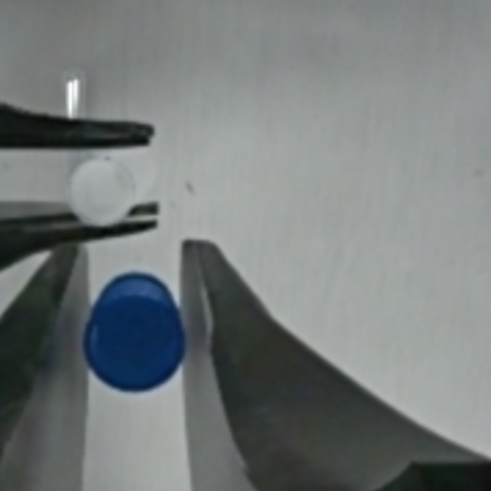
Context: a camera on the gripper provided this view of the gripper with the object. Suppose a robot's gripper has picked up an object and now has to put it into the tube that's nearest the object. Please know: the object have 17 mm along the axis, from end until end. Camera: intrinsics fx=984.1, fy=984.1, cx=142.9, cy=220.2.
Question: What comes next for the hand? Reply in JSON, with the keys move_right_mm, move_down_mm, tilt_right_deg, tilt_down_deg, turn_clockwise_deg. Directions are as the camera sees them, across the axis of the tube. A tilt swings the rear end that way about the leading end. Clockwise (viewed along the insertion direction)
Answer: {"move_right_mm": -9.1, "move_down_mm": -13.7, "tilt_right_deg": -4, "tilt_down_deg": -6, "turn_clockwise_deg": 0}

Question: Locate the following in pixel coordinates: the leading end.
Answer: [136, 306]

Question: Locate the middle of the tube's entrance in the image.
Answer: [101, 191]

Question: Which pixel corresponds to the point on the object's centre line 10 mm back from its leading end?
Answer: [135, 328]

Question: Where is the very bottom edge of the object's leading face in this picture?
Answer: [136, 343]

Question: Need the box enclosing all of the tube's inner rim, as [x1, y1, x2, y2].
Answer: [69, 159, 133, 224]

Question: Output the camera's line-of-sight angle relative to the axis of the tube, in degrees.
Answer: 7.9

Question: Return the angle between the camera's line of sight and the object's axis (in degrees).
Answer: 16.5

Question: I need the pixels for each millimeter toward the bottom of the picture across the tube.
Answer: 5.7

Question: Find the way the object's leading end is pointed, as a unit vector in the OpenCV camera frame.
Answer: [0.01, -0.20, 0.98]

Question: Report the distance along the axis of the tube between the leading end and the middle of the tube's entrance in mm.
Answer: Can't tell exactly from nearly end-on: about 30 to 48 mm. A look from the side would help.

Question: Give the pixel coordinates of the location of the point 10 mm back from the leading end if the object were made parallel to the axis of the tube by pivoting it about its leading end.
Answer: [129, 320]

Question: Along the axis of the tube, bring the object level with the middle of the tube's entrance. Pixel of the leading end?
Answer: [152, 269]
